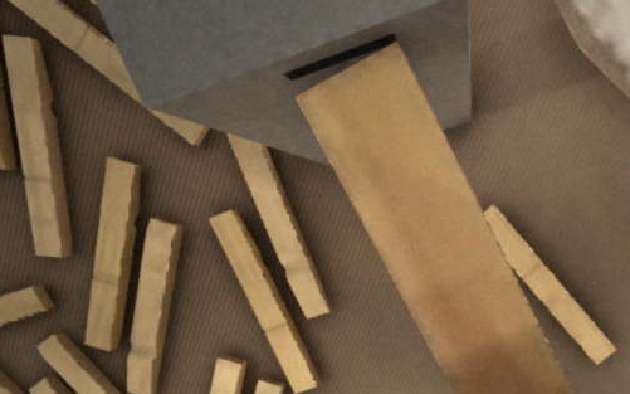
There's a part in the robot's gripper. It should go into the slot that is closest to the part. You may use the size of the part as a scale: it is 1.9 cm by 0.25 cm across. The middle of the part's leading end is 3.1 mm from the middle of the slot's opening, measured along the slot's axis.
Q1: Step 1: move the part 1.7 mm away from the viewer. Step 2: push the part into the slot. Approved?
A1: No. Swing the part's back end 9° to the left and 6° away from the viewer, pivoting on its leading end. Turn it 3° anticlockwise, as seen from its back end. Then make that move, and slide it straight in.
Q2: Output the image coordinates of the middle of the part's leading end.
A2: (348, 72)
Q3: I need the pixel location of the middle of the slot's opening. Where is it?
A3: (341, 57)
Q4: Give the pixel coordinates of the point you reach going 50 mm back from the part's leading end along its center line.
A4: (486, 338)
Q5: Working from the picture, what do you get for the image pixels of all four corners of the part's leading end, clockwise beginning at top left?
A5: (294, 97), (398, 40), (400, 48), (301, 103)
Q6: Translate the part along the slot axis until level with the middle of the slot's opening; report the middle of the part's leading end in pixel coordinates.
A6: (341, 52)
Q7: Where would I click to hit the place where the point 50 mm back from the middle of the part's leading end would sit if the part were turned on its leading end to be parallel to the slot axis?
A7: (445, 348)
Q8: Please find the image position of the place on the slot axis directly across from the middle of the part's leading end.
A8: (348, 77)
